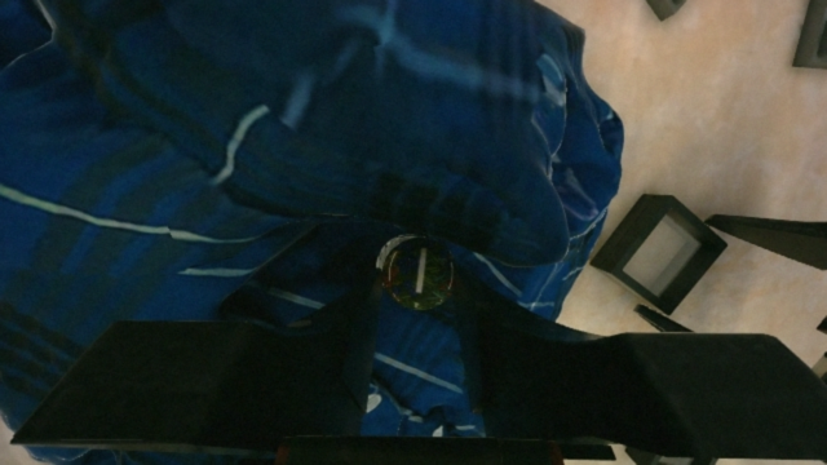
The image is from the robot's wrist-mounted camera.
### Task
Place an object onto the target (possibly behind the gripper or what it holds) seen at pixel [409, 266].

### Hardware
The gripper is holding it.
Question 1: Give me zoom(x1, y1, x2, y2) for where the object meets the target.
zoom(370, 220, 530, 380)
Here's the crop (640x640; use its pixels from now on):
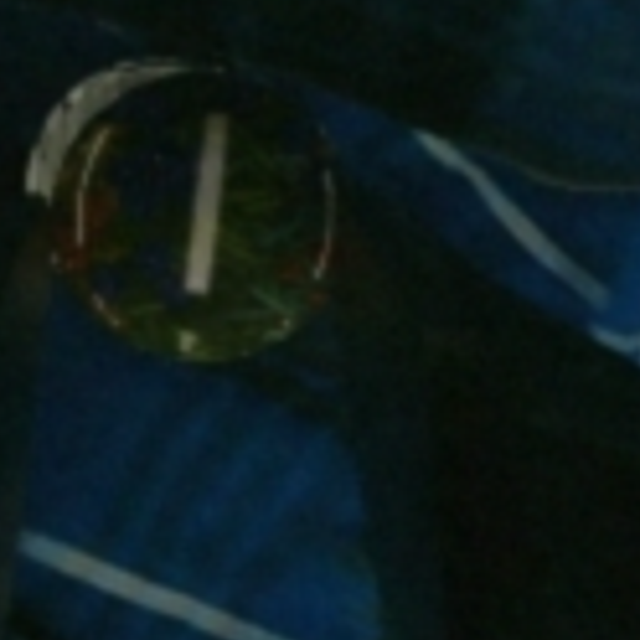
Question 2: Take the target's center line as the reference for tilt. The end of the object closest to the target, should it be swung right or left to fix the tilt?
It should be swung left.
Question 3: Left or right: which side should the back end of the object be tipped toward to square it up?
Right
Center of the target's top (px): x=160, y=189
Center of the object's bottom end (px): x=201, y=216
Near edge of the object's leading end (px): x=156, y=76
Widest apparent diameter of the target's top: 266 px
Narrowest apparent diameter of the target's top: 251 px
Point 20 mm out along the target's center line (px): x=174, y=236
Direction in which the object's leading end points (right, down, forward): [0.02, -0.20, 0.98]
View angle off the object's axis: 21°
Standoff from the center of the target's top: 13 mm
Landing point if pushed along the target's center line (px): x=190, y=187
